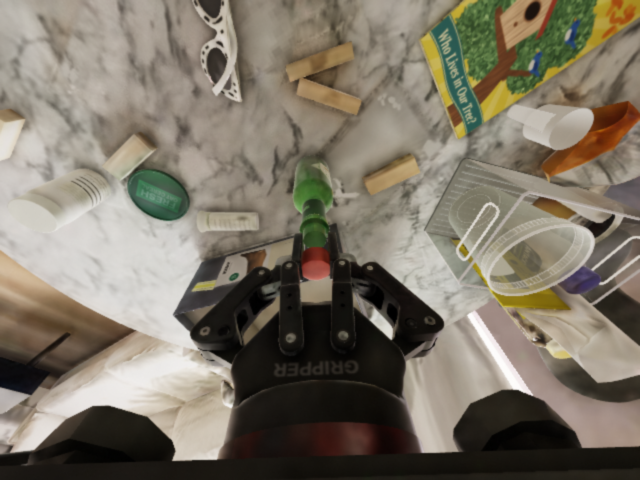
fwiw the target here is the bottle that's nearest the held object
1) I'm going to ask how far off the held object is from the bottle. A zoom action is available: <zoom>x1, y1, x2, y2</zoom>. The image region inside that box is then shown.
<zoom>260, 200, 360, 300</zoom>
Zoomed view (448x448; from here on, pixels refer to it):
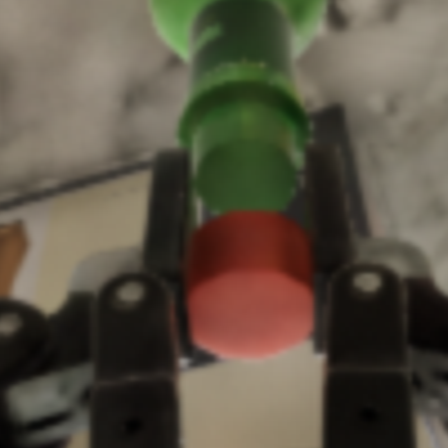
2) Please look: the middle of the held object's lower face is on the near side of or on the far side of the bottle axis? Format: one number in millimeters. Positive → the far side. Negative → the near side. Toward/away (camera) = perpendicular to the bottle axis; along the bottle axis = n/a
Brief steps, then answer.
Leading end at (249, 257), bottle at (245, 182)
Gap along the axis ≈ 21.8 mm
Pushed straight on, it lands at (247, 184)
Its miss has a component of 2.6 px to the far side
Scale that way ≈ 4.07 px/mm
Offset = 2.6 / 4.07 = 0.6 mm
Answer: 0.6
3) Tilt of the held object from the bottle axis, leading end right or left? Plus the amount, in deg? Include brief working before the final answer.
Leading end at (249, 257)
10 mm back along its center line: (251, 297)
If it were straight, that would be at (250, 295)
The difference has a component of 0.1 px right
At about 5.8 px/mm, that's 0.1 / 5.8 = 0.0 mm
Its rear end leans asin(0.0 / 10) = 0° that way
Answer: 0°
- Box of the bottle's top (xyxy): [194, 139, 297, 222]
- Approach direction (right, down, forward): [-0.03, -0.60, 0.80]
